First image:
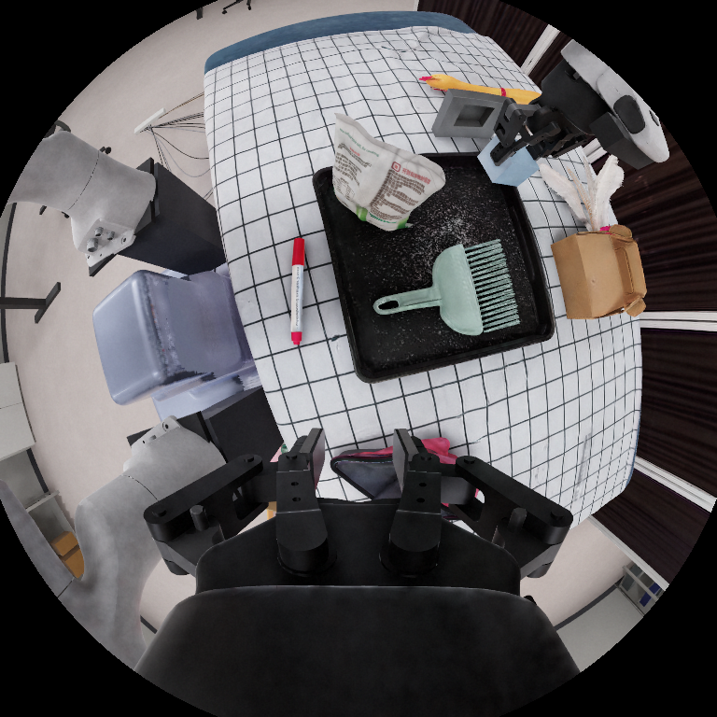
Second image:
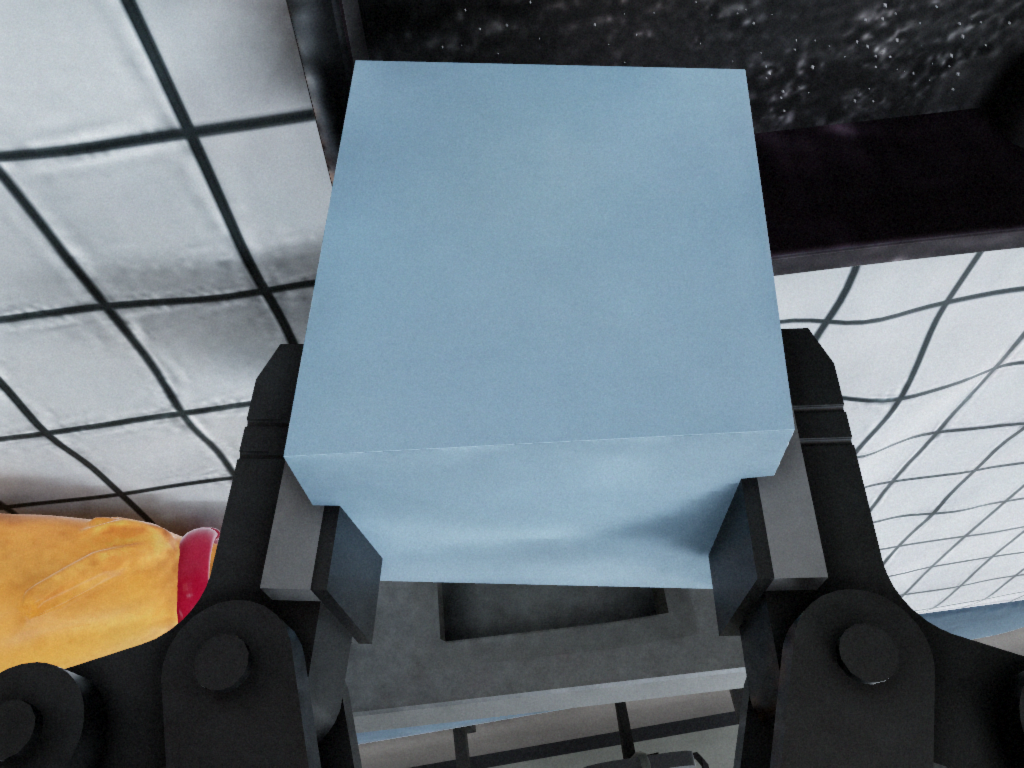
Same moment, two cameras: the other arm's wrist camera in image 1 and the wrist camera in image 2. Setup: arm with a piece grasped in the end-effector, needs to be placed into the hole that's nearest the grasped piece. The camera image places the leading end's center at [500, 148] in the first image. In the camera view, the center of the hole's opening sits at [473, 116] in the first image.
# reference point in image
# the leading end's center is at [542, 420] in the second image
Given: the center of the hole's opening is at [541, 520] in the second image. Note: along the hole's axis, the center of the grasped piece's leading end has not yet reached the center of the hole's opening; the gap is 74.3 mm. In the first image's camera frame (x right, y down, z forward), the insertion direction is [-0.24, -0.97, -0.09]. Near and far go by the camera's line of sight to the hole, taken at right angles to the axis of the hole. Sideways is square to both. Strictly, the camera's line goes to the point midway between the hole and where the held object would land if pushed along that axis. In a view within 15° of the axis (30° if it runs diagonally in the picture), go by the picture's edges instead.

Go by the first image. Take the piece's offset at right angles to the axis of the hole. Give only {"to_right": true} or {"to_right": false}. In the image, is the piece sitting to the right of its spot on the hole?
{"to_right": true}

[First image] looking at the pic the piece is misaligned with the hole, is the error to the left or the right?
to the right

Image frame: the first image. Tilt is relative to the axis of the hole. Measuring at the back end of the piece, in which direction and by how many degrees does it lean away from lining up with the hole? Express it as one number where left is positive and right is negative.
-3°

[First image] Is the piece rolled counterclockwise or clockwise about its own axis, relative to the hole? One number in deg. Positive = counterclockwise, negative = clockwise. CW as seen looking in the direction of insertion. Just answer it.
-8

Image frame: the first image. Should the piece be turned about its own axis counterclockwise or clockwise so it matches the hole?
counterclockwise

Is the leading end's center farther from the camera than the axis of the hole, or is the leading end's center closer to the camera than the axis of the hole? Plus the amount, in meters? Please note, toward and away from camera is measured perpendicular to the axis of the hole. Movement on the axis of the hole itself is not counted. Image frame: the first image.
closer, 0.0088 m

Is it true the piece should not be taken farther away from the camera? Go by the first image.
No

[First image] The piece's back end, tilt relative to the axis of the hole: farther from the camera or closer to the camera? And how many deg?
closer, 2°

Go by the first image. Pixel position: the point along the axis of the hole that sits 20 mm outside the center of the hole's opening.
[479, 126]

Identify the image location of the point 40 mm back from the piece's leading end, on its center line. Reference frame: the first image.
[513, 171]

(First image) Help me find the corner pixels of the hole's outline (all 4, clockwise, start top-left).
[464, 104], [494, 108], [481, 128], [453, 126]

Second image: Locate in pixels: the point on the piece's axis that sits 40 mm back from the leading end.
[542, 264]

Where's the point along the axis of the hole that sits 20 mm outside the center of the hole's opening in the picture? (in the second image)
[541, 484]

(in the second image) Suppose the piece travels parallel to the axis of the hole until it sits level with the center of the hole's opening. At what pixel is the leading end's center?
[538, 578]

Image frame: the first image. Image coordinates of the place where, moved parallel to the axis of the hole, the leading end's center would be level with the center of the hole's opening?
[478, 111]

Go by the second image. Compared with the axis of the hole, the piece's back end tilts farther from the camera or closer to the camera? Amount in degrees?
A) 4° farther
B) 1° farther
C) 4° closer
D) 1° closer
C

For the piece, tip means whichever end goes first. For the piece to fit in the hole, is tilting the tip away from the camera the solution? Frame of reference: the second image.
No
